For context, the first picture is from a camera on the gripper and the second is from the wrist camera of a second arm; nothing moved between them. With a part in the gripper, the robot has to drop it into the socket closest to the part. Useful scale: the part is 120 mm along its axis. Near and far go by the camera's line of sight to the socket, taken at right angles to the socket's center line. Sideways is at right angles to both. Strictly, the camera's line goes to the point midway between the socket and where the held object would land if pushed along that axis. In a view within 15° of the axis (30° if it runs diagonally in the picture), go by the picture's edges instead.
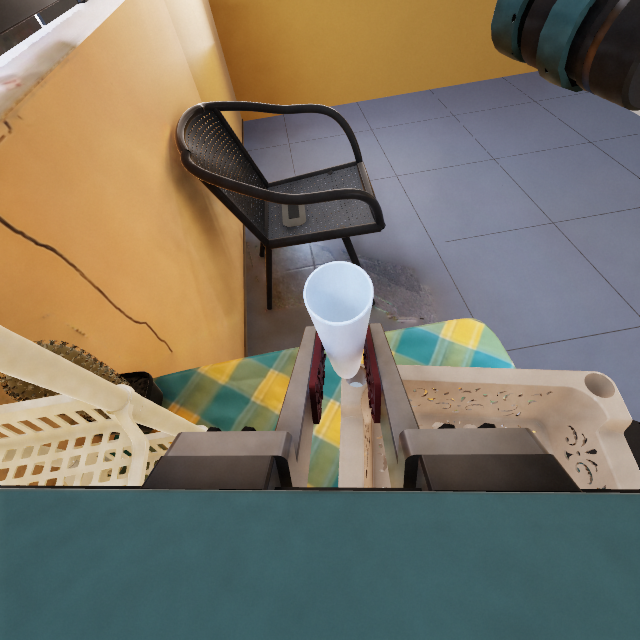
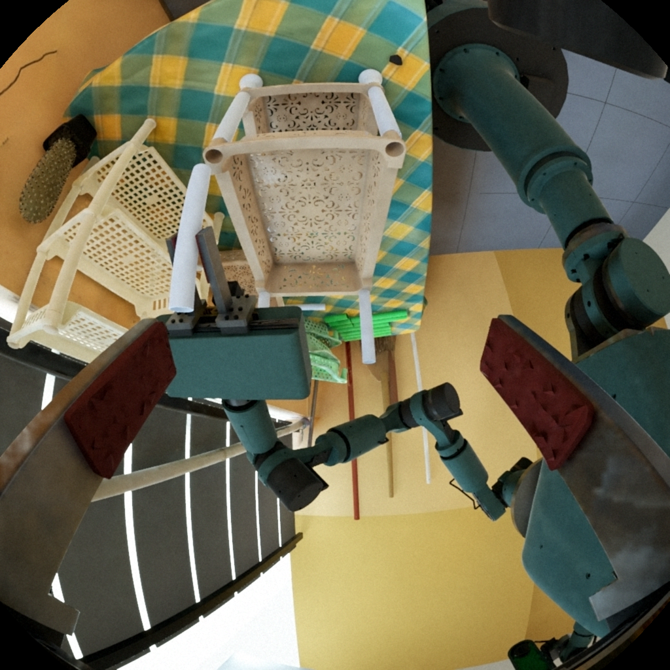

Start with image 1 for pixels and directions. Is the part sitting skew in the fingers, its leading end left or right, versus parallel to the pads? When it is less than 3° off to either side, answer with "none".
none

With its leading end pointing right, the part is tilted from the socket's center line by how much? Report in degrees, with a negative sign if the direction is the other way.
0

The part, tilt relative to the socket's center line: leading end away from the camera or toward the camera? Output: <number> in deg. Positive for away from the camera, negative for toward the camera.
14

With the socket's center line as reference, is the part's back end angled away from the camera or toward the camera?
toward

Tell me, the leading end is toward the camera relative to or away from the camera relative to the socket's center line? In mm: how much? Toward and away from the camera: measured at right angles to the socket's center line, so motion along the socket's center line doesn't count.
0.6 mm toward
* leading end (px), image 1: (346, 367)
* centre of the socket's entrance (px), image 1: (356, 375)
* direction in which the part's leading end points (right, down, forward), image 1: [0.11, 0.32, 0.94]
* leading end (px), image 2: (202, 169)
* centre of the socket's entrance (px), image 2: (214, 156)
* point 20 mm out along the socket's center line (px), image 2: (208, 170)
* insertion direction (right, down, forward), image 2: [-0.03, -0.93, 0.36]
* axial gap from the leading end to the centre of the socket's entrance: 16.2 mm
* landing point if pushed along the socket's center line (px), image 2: (207, 158)
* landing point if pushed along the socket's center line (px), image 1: (346, 376)

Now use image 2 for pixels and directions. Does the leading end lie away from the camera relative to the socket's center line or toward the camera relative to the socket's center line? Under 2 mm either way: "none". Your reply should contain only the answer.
away

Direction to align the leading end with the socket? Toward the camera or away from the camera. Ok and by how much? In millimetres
4.3 mm toward
